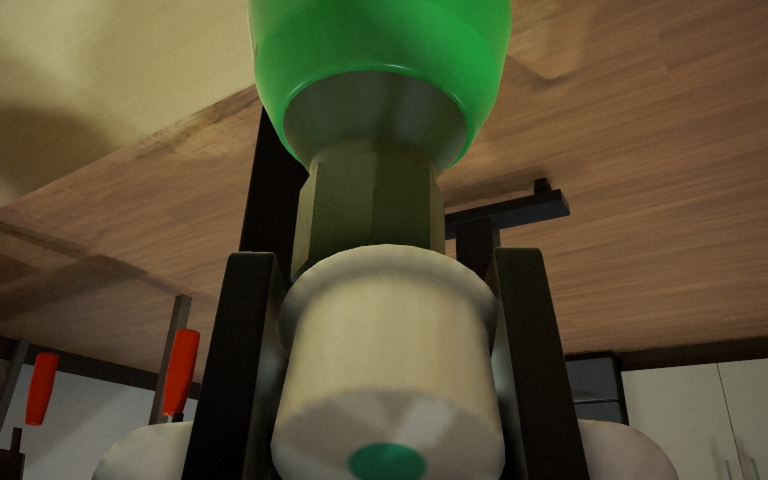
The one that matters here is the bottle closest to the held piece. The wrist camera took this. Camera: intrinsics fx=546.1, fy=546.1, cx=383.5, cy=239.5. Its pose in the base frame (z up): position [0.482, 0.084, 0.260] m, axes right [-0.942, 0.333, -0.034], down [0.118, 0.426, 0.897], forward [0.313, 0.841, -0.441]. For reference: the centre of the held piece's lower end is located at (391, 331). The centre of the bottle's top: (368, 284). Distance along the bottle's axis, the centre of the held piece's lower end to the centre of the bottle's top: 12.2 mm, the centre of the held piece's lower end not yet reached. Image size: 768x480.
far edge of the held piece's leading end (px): (385, 402)
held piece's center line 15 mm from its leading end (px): (388, 410)
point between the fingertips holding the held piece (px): (385, 278)
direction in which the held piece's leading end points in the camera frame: [0.04, -0.59, 0.80]
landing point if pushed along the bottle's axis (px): (393, 262)
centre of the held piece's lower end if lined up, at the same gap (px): (364, 347)

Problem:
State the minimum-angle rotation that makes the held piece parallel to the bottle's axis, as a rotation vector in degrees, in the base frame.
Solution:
[-26, 9, 0]

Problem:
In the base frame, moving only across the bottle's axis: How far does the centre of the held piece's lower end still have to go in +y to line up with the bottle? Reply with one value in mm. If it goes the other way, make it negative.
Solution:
+8

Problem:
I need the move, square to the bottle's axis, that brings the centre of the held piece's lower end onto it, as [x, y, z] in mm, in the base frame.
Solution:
[7.8, 8.2, 0.0]

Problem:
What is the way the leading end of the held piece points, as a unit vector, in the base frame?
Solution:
[0.15, 0.44, -0.89]

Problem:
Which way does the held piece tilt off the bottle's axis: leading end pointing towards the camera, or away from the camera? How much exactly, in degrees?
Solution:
27.4° away

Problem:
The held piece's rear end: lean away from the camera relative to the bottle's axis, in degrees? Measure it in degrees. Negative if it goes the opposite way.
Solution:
-27.4

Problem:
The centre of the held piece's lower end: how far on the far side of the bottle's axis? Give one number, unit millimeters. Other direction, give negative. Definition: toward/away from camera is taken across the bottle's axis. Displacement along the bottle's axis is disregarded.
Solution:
-10

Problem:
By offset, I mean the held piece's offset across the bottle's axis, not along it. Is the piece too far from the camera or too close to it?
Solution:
Too close to the camera, by 10 mm.

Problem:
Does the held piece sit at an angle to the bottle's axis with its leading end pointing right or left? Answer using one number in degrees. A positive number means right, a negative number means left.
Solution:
+1.1
